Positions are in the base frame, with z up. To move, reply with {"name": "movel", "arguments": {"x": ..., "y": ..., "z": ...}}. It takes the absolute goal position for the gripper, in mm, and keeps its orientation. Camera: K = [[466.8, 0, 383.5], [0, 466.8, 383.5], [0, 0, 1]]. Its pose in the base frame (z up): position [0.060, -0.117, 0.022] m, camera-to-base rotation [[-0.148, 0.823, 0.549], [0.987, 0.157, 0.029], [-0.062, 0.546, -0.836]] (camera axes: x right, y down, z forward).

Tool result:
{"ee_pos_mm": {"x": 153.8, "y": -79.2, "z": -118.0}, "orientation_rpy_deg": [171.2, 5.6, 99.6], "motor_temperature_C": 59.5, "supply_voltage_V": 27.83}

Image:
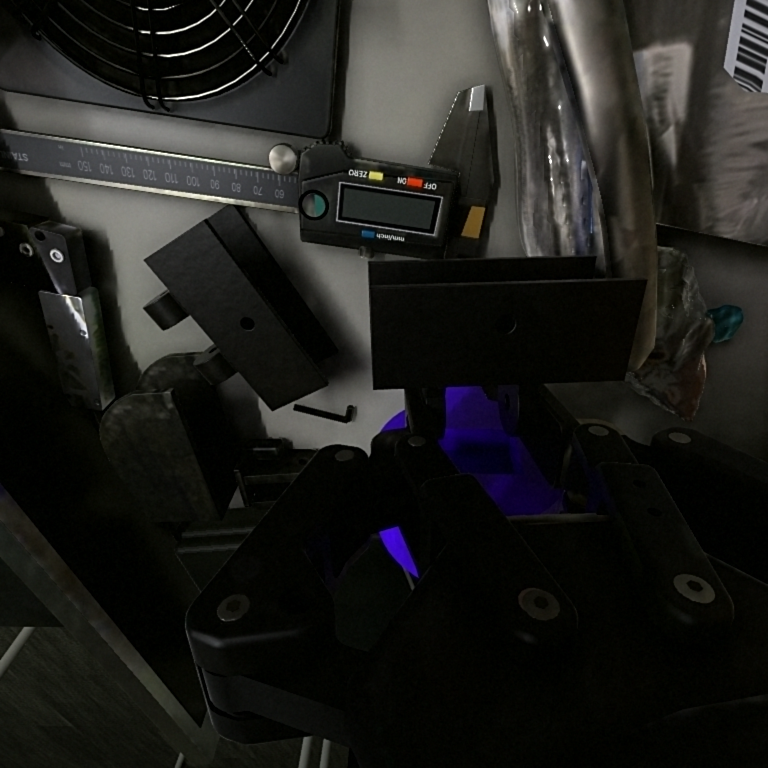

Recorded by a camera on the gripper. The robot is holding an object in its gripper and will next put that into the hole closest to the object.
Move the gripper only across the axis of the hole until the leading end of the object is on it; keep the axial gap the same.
{"name": "movel", "arguments": {"x": 153.7, "y": -78.5, "z": -126.4}}
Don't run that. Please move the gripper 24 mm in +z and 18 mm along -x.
{"name": "movel", "arguments": {"x": 135.8, "y": -79.2, "z": -94.0}}
